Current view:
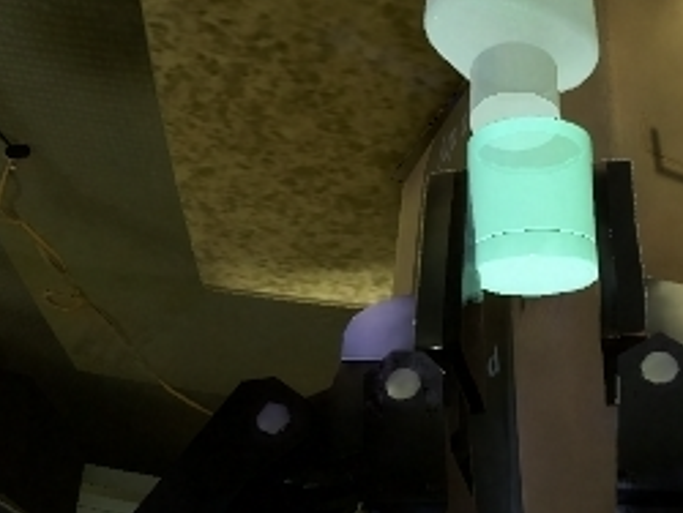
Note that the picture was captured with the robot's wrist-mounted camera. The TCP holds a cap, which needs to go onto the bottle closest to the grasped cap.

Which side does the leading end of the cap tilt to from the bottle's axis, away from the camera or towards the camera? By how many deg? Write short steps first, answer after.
Leading end at (529, 144)
20 mm back along its center line: (533, 247)
If it were straight, that would be at (533, 236)
The difference has a component of 13.5 px away from the camera
At about 3.11 px/mm, that's 13.5 / 3.11 = 4.3 mm
Its back end leans asin(4.3 / 20) = 12° that way, so its leading end points towards the camera
=> 12° towards
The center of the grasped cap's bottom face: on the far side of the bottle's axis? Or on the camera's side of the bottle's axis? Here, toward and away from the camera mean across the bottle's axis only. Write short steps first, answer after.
Leading end at (529, 144), bottle at (515, 122)
Gap along the axis ≈ 8.4 mm
Pushed straight on, it lands at (528, 109)
Its miss has a component of 12.0 px towards the camera
Scale that way ≈ 3.42 px/mm
Offset = 12.0 / 3.42 = 3.5 mm
=> camera's side
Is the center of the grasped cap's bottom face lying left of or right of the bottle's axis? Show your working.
Leading end at (529, 144), bottle at (515, 122)
Gap along the axis ≈ 8.4 mm
Pushed straight on, it lands at (528, 109)
Its miss has a component of 13.3 px right
Scale that way ≈ 5.25 px/mm
Offset = 13.3 / 5.25 = 2.5 mm
=> right
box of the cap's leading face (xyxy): [468, 115, 590, 169]
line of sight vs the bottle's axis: 50°
